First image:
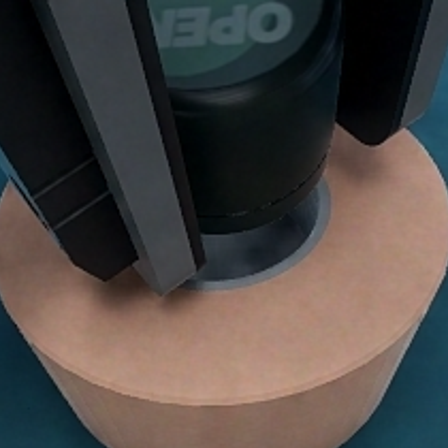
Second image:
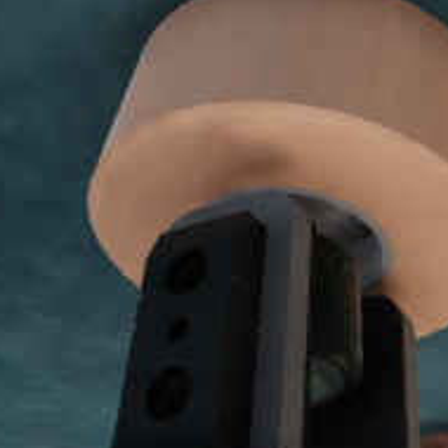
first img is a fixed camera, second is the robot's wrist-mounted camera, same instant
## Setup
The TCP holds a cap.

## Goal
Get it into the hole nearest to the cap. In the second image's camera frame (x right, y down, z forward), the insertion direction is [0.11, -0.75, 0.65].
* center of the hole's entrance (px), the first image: (215, 202)
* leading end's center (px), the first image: (225, 151)
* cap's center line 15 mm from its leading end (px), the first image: (213, 43)
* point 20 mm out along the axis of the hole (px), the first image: (206, 57)
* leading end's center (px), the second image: (268, 271)
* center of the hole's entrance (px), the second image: (291, 250)
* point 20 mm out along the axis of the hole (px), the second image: (271, 356)
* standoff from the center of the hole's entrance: 6.0 mm
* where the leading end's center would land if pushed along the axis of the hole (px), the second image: (274, 241)
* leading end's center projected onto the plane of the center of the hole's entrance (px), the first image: (226, 187)
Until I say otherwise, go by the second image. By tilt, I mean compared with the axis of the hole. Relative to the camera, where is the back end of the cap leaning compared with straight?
Away from the camera
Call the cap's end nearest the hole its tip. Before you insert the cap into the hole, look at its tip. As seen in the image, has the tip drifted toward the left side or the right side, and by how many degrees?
The left side, 8 degrees
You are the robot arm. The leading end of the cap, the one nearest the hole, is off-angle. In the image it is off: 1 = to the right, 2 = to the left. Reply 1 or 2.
2
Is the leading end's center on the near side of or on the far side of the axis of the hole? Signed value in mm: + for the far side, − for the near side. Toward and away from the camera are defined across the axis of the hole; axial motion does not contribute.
-1.7
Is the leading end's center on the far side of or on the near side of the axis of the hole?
near side
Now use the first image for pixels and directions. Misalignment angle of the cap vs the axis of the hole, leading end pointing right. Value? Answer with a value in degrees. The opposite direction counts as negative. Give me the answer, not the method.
3
